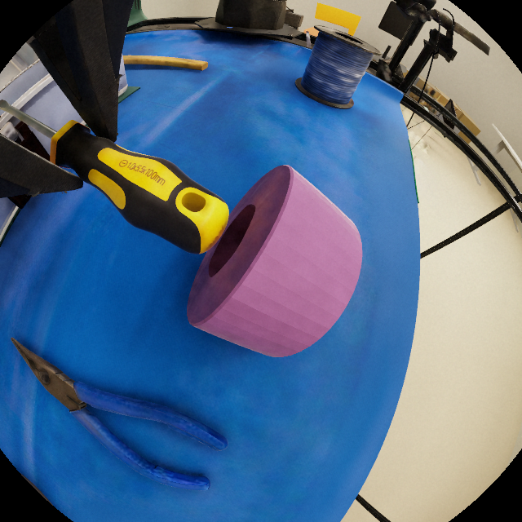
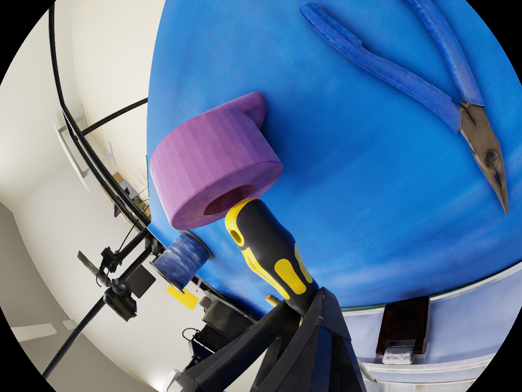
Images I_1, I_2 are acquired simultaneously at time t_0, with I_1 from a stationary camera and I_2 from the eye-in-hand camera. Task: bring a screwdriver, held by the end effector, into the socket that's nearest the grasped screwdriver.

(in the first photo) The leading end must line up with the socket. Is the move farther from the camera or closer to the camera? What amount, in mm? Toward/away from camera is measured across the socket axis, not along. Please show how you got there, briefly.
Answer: The first photo: leading end at (221,235), socket at (229,238)
The second photo: leading end at (237,203), socket at (229,200)
Let g be the gap along the axis, d the offset away from the first photo's camera, and s the offset downward in the first photo
s ≈ 0.5 mm
In the first photo it looks 3.3 mm out along the axis: 0.98 g + 0.21 d = 3.3
In the second photo it looks 2.8 mm across the axis (right is positive): 0.61 d + 0.79 s = 2.8
Solving: g = 2.5 mm, d = 3.9 mm
Answer: 3.9 mm closer
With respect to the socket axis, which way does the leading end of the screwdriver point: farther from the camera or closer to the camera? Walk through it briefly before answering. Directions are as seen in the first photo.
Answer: Leading end at (221,235)
50 mm back along its center line: (117,172)
If it were straight, that would be at (111,167)
The difference has a component of 7.0 px farther from the camera
At about 0.91 px/mm, that's 7.0 / 0.91 = 7.7 mm
Its tail end leans asin(7.7 / 50) = 9° that way, so its leading end points closer to the camera
Answer: Closer
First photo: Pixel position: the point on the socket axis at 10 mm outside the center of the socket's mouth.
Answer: (206,224)
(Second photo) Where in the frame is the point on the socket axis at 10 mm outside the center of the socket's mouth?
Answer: (238,217)
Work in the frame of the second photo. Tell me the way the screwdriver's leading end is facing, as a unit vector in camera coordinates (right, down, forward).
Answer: [-0.57, -0.82, 0.07]
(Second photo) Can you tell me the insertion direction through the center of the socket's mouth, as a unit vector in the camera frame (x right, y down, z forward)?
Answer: [-0.50, -0.84, 0.20]
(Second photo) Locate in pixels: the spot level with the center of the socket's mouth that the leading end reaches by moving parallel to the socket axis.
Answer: (234,199)
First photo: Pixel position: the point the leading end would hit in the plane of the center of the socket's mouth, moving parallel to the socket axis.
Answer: (227,238)
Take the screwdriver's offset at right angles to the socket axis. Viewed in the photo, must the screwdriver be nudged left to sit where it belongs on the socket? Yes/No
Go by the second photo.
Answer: Yes
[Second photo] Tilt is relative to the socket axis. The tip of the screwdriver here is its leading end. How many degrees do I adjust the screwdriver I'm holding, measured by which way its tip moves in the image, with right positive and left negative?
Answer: 5°
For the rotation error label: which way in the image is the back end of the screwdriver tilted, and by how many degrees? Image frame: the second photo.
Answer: Right, 5°
